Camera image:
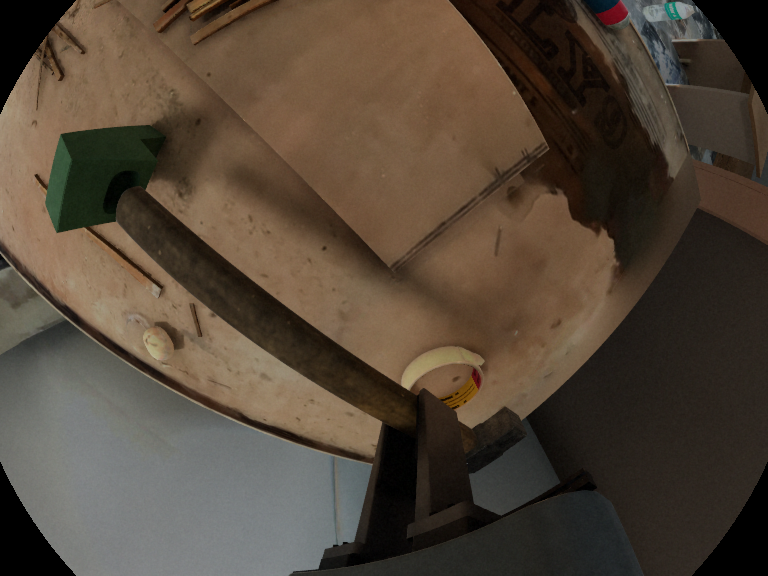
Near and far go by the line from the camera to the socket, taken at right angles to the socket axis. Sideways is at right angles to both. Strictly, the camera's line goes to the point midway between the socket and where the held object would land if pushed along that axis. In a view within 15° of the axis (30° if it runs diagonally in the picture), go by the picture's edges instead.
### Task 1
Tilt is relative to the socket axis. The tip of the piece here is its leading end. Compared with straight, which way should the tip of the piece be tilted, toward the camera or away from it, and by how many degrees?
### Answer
Away from the camera, 7°
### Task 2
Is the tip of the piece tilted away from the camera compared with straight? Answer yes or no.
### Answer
no
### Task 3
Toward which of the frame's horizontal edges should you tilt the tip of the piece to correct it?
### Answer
Toward the top edge
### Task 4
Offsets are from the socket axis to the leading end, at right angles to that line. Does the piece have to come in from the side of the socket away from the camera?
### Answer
No
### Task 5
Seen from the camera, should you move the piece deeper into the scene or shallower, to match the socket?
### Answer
Deeper
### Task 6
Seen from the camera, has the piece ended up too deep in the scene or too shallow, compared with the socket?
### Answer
Too shallow
